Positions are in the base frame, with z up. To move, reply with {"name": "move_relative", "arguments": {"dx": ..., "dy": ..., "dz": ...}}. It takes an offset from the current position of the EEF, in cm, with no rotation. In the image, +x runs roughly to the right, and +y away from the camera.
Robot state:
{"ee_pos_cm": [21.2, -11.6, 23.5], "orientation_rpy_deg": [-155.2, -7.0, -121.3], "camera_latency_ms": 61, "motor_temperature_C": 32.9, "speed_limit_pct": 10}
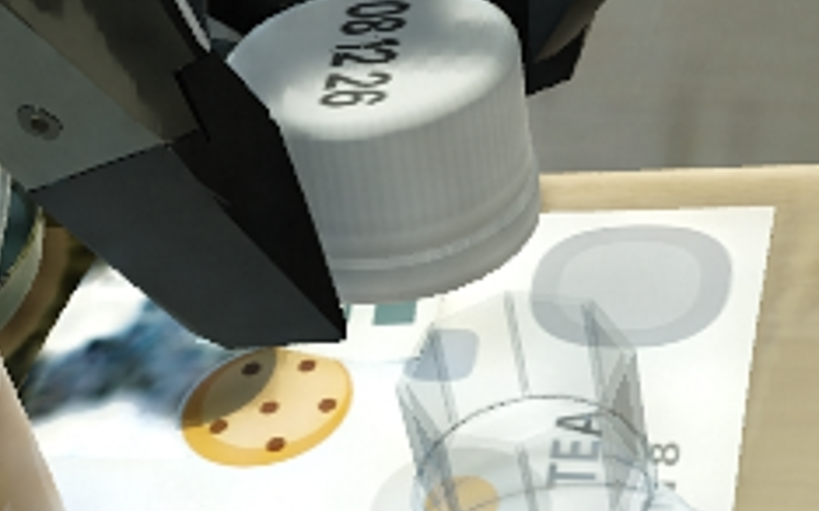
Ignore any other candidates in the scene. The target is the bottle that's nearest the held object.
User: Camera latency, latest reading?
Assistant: 61 ms
